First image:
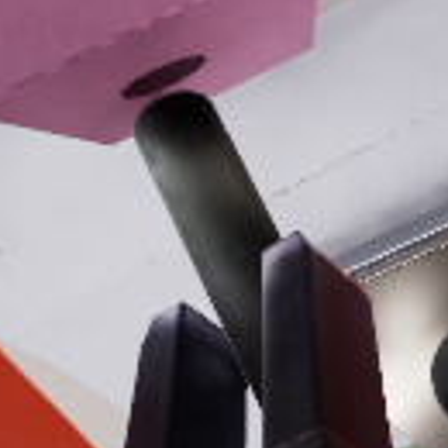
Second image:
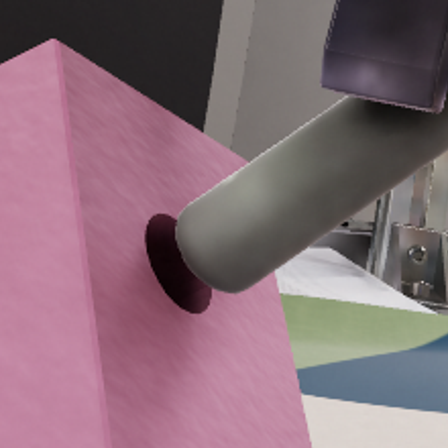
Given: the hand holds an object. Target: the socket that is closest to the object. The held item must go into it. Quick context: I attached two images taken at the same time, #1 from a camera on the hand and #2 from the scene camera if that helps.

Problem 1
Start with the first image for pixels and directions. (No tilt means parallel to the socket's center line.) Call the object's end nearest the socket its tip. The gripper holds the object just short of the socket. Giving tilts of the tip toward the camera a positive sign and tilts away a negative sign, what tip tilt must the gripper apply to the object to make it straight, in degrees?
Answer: +12°

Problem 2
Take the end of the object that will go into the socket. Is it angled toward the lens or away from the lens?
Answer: Away from the lens

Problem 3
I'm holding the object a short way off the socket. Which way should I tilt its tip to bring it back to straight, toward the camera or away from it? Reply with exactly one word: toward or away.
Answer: toward

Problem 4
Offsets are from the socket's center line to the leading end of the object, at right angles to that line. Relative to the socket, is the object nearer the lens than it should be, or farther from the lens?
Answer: Farther

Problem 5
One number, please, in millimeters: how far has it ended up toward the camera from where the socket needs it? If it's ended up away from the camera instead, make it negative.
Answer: -2.9 mm

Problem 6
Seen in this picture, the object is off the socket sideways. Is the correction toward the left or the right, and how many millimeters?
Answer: Toward the right, 1.8 mm

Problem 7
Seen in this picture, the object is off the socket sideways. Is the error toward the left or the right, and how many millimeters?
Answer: Toward the left, 1.8 mm

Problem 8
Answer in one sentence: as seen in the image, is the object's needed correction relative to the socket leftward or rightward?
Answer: Its needed correction is rightward.
